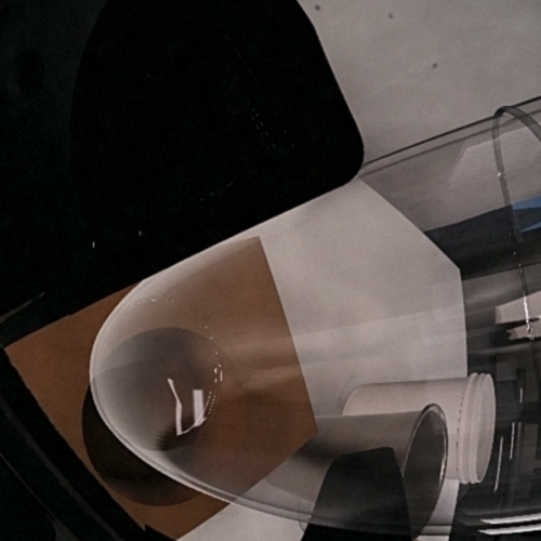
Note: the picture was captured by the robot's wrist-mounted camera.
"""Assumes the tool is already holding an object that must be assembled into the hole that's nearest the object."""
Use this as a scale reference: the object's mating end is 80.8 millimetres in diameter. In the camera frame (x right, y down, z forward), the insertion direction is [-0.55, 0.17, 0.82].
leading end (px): (159, 374)
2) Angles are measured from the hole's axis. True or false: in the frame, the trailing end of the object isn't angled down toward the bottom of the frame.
True
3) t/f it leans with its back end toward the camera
false
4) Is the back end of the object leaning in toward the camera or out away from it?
away
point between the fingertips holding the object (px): (326, 351)
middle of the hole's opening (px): (173, 419)
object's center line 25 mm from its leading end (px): (199, 371)
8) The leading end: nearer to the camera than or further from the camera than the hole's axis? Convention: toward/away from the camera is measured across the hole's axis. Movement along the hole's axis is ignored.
nearer
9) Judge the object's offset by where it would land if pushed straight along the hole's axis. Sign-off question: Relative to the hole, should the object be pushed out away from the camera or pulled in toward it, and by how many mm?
Out away from the camera, 13.9 mm
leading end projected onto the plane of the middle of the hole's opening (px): (153, 373)
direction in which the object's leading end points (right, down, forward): [-0.67, 0.21, 0.71]
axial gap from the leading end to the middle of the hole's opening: 5.7 mm
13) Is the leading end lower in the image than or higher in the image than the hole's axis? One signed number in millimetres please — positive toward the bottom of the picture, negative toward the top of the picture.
-18.2
